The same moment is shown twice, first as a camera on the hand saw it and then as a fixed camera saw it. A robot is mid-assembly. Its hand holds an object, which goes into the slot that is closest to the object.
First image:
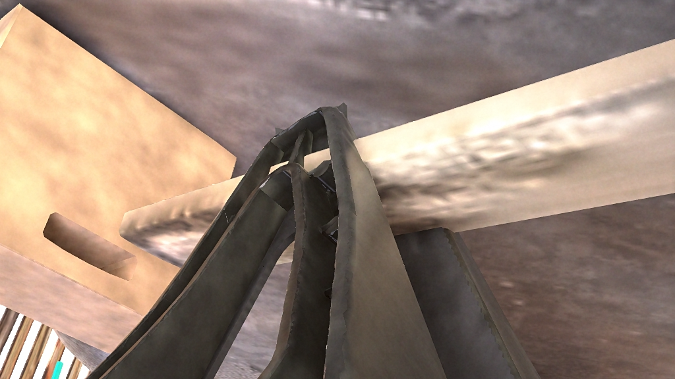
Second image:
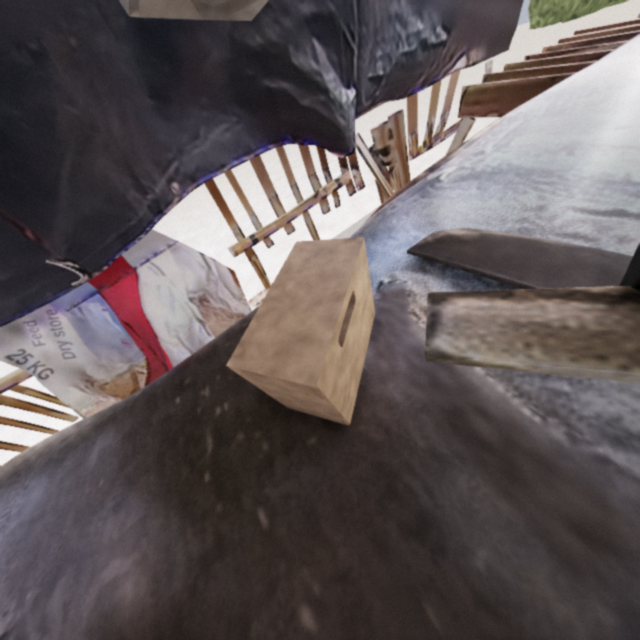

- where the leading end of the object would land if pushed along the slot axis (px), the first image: (96, 270)
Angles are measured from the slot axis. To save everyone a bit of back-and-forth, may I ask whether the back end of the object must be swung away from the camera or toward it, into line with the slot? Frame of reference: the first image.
Away
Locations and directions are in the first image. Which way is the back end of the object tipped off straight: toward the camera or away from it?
The back end is tipped toward the camera.
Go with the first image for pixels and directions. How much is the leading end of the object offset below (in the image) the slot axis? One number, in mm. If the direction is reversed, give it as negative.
4.9
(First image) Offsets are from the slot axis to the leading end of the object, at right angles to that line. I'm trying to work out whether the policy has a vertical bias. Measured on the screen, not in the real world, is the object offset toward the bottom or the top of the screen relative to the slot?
Bottom
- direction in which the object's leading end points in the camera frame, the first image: [-0.70, 0.18, 0.69]
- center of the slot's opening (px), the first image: (91, 248)
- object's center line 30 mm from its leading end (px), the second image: (567, 328)
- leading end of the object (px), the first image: (167, 246)
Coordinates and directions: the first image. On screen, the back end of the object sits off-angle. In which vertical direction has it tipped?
Down
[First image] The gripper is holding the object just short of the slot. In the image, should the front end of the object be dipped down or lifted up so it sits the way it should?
down
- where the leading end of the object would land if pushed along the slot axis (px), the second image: (343, 317)
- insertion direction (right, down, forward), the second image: [-0.91, -0.09, 0.41]
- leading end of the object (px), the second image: (426, 324)
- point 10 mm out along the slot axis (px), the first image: (117, 238)
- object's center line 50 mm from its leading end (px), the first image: (348, 202)
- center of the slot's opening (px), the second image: (347, 317)
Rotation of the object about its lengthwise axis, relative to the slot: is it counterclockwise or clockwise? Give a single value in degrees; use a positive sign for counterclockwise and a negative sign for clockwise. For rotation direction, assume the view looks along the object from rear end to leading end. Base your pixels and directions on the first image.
3
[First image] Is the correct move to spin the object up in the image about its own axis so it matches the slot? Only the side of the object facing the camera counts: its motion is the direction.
yes
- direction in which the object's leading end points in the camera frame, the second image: [-0.89, -0.02, 0.46]
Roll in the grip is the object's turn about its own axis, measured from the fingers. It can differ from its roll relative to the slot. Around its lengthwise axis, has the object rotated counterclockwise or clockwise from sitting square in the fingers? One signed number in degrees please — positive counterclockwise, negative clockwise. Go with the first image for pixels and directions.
8
